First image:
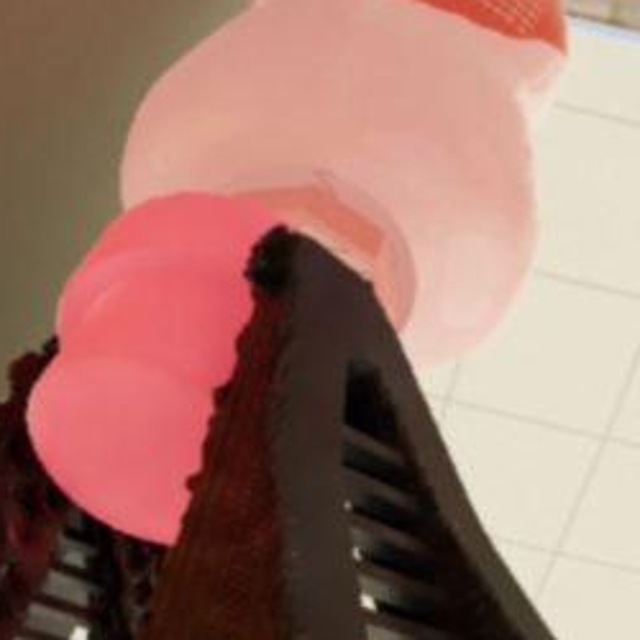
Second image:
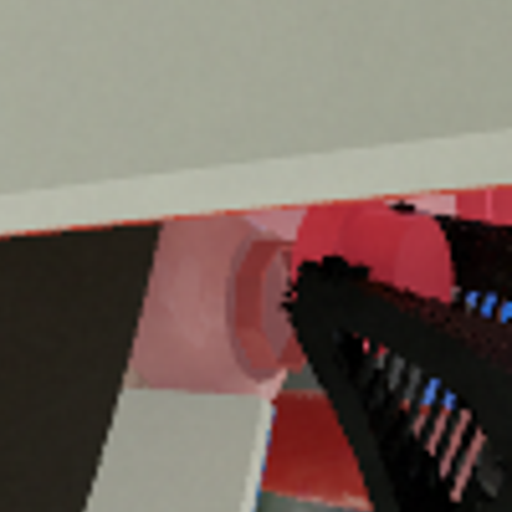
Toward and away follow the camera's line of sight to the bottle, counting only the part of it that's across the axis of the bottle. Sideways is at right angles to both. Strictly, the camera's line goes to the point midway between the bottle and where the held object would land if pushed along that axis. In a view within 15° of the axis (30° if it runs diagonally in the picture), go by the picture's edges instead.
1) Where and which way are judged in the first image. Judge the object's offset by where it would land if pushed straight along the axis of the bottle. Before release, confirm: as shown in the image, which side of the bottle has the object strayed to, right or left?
Left
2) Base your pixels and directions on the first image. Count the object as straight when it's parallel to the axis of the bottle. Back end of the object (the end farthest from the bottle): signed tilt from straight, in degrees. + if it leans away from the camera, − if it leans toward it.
5°
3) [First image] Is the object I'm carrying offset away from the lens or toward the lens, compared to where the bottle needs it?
It's offset toward the lens.
